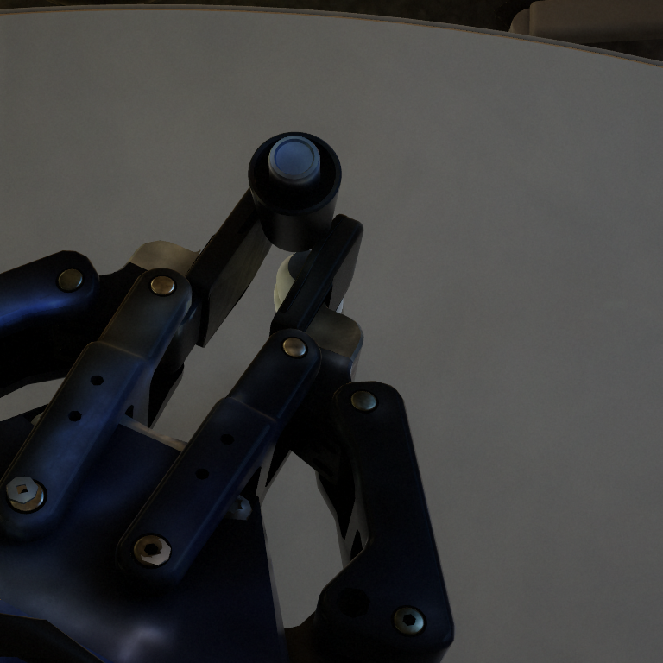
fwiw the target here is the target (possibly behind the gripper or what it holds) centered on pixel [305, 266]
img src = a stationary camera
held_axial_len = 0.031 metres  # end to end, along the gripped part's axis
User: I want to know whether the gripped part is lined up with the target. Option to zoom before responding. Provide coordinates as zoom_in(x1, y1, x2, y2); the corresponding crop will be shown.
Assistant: zoom_in(220, 130, 410, 320)
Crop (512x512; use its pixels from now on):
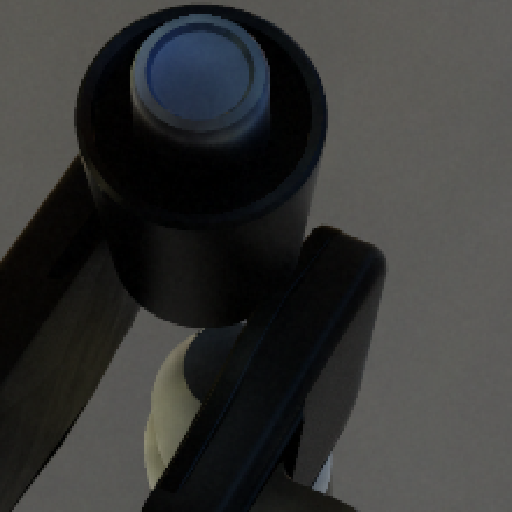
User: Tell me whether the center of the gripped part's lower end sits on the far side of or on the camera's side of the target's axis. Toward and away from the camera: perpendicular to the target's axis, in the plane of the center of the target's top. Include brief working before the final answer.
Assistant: Lower end at x=205, y=245, target at x=229, y=367
Gap along the axis ≈ 15.1 mm
Pushed straight on, it lands at x=211, y=305
Its miss has a component of 62.6 px away from the camera
Scale that way ≈ 11.13 px/mm
Offset = 62.6 / 11.13 = 5.6 mm
=> far side
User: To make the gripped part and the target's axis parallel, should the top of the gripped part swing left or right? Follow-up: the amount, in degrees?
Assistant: 2 degrees left
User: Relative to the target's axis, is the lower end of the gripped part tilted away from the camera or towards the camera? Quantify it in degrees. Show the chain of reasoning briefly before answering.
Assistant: Lower end at x=205, y=245
30 mm back along its center line: x=200, y=75
If it were straight, that would be at x=191, y=105
The difference has a component of 29.8 px away from the camera
At about 12.71 px/mm, that's 29.8 / 12.71 = 2.3 mm
Its top leans asin(2.3 / 30) = 4° that way, so its lower end points towards the camera
=> 4 degrees towards
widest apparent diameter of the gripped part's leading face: 190 px
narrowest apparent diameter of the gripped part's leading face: 173 px
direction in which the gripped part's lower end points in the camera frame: [-0.01, 0.34, 0.94]
